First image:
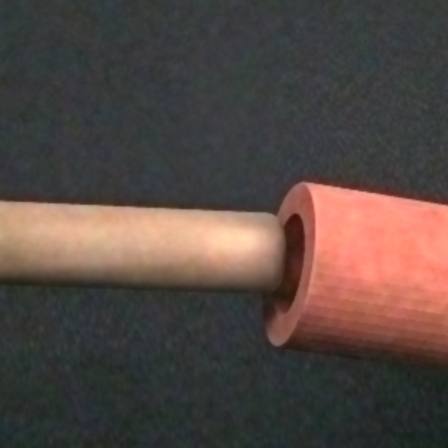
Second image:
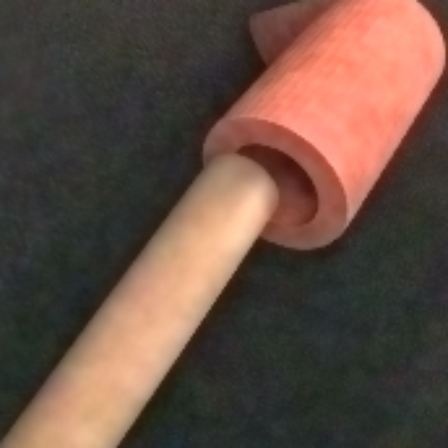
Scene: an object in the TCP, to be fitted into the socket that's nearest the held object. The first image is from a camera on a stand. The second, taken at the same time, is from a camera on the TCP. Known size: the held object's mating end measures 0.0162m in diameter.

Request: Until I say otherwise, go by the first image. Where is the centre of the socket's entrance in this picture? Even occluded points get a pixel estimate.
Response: (288, 264)
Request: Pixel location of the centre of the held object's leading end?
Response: (278, 253)
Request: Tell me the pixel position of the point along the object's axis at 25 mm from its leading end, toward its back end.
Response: (152, 250)
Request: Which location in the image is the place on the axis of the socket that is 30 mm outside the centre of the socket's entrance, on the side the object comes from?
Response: (136, 240)
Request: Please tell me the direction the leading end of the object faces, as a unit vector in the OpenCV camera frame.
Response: [0.98, 0.02, 0.22]
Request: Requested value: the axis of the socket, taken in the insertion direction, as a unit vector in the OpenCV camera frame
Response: [0.96, 0.14, 0.23]
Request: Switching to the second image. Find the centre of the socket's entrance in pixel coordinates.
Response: (272, 186)
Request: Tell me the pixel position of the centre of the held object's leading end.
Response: (246, 177)
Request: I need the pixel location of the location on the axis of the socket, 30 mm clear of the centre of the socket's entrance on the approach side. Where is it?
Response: (189, 293)
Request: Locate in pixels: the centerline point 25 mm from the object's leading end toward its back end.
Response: (181, 274)
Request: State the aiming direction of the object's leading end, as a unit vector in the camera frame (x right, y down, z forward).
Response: [0.54, -0.77, 0.34]
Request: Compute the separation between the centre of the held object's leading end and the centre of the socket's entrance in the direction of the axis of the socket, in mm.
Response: 0.7
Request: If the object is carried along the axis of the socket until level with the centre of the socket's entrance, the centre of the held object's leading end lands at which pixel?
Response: (248, 175)
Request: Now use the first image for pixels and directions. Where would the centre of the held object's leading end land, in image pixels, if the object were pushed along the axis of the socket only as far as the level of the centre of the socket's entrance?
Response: (282, 254)
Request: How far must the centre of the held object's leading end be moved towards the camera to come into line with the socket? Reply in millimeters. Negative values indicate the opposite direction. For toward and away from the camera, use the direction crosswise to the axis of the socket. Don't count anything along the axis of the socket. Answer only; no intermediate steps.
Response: 5.0
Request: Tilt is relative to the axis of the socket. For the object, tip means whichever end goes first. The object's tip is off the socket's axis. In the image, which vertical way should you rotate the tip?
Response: Down
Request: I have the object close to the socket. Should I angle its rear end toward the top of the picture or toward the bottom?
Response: Top
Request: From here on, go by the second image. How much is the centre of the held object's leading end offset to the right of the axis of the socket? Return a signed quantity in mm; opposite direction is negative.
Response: -4.9
